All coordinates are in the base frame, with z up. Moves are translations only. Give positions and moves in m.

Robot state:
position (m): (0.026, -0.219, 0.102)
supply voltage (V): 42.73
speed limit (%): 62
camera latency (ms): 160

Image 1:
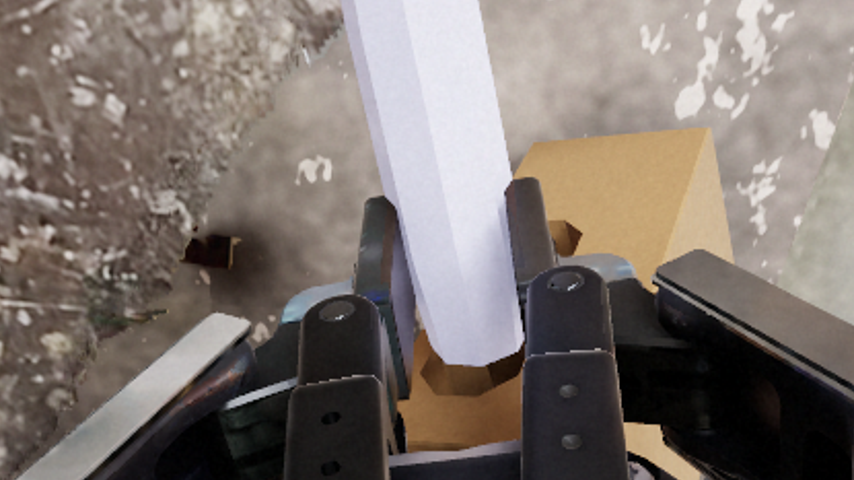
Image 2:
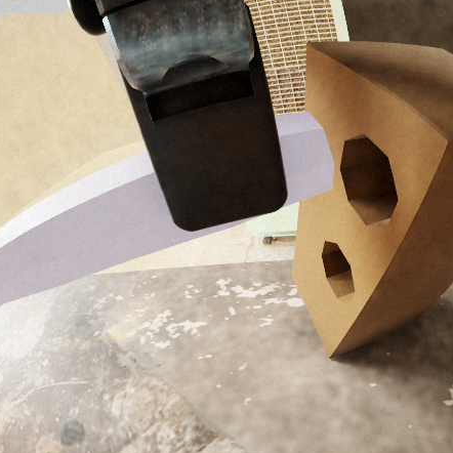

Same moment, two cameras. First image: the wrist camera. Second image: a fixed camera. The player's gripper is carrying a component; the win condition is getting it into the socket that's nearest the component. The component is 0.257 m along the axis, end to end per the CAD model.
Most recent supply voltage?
42.73 V
